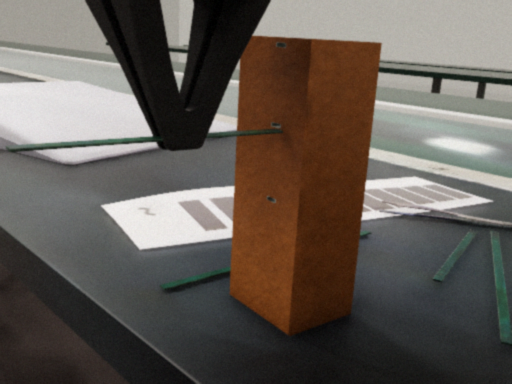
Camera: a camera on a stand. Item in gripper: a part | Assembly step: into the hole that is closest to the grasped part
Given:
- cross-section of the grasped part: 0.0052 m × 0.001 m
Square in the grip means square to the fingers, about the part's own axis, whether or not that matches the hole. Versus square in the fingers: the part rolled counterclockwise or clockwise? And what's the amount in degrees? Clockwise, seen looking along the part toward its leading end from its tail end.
Unclear from this view: probably between 12° clockwise and 20° counterclockwise. A closer look or another angle would help.

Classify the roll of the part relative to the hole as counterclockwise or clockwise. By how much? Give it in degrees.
Can't tell exactly from this view: probably between 8° clockwise and 23° counterclockwise. A closer look or another angle would help.

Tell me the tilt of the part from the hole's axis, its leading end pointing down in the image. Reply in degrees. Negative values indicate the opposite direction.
0

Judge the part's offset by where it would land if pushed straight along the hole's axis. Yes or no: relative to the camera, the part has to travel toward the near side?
No

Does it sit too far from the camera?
No.

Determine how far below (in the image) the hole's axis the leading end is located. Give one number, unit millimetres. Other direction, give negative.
+2.4

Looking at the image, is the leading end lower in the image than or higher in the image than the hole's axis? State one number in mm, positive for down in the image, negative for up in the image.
+2.4

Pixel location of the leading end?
[279, 130]

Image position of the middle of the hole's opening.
[276, 125]

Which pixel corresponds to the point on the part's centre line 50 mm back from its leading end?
[175, 137]

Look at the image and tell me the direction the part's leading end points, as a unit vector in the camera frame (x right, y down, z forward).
[0.80, -0.12, 0.59]

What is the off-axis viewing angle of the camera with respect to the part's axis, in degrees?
51°

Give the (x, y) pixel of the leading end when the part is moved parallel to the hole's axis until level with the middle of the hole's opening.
[280, 130]
